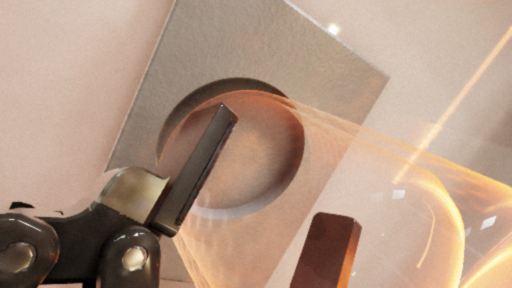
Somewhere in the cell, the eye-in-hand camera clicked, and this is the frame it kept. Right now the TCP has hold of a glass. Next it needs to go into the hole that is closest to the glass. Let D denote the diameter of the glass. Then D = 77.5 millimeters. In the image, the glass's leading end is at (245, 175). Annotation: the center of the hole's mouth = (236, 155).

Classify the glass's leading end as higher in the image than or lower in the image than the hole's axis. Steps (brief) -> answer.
Leading end at (245, 175), hole at (236, 155)
Gap along the axis ≈ 20.2 mm
Pushed straight in, it lands at (233, 157)
Its miss has a component of 2.3 px toward the bottom of the picture
Scale that way ≈ 1.74 px/mm
Offset = 2.3 / 1.74 = 1.3 mm
Answer: Lower

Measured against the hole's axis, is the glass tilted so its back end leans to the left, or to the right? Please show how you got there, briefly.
Leading end at (245, 175)
50 mm back along its center line: (311, 233)
If it were straight, that would be at (294, 252)
The difference has a component of 17.1 px to the right
At about 3.07 px/mm, that's 17.1 / 3.07 = 5.6 mm
Its back end leans asin(5.6 / 50) = 6° that way, so its leading end points to the left
Answer: Right

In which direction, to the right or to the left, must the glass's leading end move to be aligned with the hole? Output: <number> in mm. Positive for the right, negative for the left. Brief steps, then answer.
Leading end at (245, 175), hole at (236, 155)
Gap along the axis ≈ 20.2 mm
Pushed straight in, it lands at (233, 157)
Its miss has a component of 3.2 px to the left
Scale that way ≈ 1.87 px/mm
Offset = 3.2 / 1.87 = 1.7 mm
Answer: 1.7

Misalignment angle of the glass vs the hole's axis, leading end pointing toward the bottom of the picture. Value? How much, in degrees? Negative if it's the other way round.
6

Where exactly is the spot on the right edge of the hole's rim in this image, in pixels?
(304, 145)

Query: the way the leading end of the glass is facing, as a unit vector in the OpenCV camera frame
[-0.43, -0.25, 0.87]
